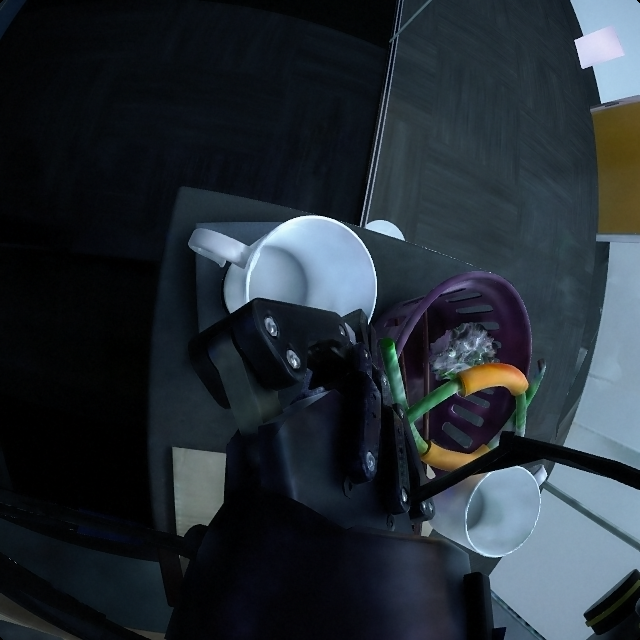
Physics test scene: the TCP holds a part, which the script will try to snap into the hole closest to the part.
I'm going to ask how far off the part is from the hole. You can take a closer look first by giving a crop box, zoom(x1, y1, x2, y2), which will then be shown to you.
zoom(190, 220, 350, 380)
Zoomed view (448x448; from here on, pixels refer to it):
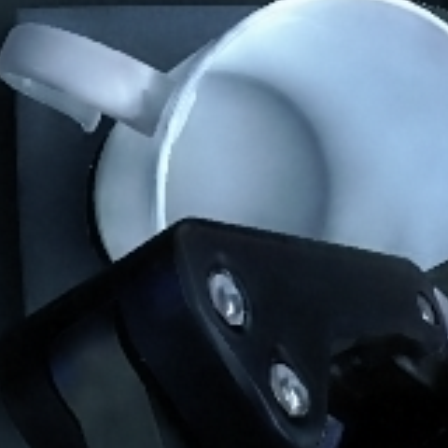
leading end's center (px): (212, 193)
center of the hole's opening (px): (205, 203)
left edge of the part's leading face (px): (91, 198)
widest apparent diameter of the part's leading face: 244 px
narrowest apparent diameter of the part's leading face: 226 px
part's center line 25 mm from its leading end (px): (246, 193)
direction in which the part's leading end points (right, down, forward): [-0.48, -0.10, 0.87]
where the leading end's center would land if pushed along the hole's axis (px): (208, 190)
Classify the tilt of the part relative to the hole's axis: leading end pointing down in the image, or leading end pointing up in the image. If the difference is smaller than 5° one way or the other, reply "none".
none
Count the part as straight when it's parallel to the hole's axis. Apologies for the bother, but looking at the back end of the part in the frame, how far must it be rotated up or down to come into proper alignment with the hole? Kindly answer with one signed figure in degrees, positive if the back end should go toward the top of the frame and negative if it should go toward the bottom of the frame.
-3°
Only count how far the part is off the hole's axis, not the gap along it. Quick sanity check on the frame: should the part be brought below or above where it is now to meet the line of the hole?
Below
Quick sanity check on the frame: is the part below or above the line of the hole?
Above
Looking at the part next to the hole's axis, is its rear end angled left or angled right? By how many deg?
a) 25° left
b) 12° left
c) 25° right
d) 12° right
d
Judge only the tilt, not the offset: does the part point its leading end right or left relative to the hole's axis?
left
